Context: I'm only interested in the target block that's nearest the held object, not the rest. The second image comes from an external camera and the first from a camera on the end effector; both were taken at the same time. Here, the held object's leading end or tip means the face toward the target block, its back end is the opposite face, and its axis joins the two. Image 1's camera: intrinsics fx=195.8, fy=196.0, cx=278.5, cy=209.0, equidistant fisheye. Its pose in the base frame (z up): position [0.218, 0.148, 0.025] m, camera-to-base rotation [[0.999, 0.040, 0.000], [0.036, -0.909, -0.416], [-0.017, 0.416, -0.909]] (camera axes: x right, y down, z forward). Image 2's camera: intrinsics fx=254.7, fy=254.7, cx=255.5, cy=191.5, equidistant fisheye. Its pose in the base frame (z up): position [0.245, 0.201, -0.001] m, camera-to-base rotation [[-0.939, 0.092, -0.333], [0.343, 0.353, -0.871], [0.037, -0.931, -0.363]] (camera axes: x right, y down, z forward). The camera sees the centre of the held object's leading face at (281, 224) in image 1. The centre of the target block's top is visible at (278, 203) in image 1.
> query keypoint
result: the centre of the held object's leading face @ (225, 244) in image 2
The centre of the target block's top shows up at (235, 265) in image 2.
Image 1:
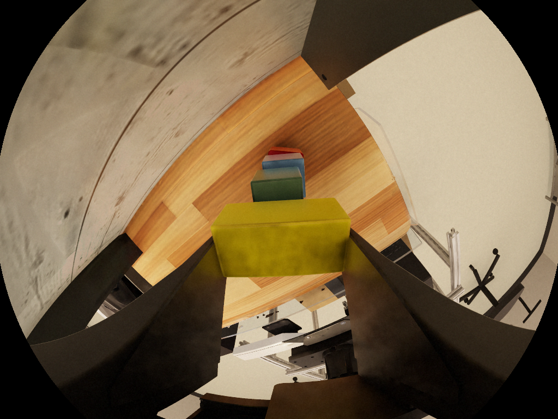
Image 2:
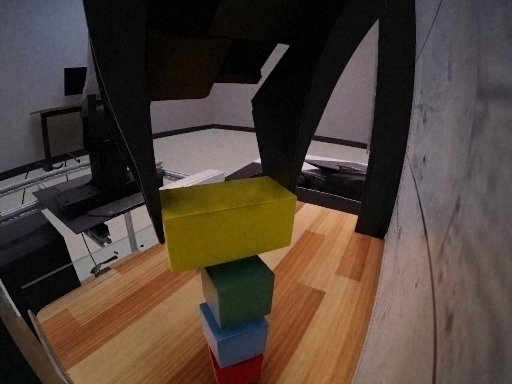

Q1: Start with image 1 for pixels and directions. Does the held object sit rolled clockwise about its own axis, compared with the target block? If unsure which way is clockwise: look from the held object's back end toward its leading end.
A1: yes
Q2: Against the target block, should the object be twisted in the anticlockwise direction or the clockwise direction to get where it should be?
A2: anticlockwise
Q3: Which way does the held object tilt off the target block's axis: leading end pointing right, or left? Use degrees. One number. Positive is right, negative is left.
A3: 0
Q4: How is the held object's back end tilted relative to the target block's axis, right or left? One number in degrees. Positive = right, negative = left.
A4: 0
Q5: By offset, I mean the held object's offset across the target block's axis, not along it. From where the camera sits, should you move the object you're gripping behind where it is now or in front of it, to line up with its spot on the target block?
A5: In front
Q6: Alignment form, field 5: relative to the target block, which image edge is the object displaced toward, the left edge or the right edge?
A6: Right edge
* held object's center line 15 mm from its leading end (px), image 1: (281, 237)
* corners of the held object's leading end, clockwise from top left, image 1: (225, 203), (335, 196), (332, 242), (234, 247)
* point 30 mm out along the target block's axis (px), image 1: (277, 230)
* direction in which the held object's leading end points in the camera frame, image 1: [0.01, -0.38, 0.93]
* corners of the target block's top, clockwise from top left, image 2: (198, 255), (248, 244), (275, 273), (218, 291)
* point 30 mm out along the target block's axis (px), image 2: (235, 210)
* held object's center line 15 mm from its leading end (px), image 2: (225, 218)
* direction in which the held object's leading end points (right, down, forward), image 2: [-0.05, 0.91, 0.40]
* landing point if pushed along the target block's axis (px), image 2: (226, 255)
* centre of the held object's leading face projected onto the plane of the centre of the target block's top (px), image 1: (281, 218)
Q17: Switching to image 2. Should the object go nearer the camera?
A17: Yes
